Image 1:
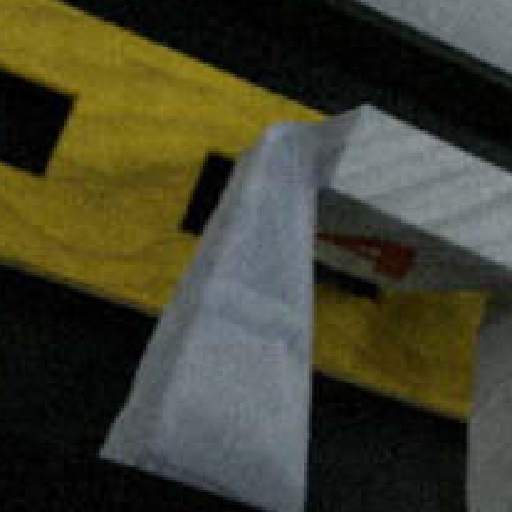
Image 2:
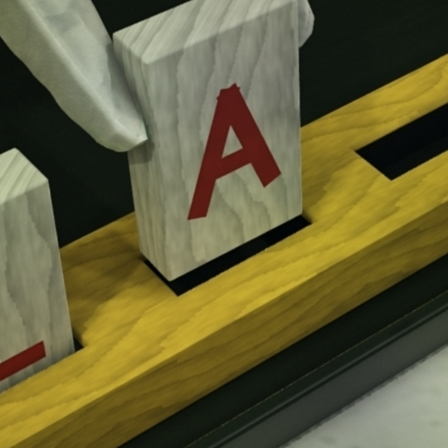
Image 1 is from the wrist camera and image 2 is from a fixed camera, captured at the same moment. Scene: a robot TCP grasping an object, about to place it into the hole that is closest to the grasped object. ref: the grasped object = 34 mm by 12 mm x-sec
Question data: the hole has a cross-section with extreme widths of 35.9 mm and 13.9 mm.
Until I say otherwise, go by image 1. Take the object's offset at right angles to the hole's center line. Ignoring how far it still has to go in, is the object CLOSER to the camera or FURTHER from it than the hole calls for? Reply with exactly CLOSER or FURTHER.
FURTHER
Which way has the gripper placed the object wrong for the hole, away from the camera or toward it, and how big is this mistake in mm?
Away from the camera, 2.9 mm.
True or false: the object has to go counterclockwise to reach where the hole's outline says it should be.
True.
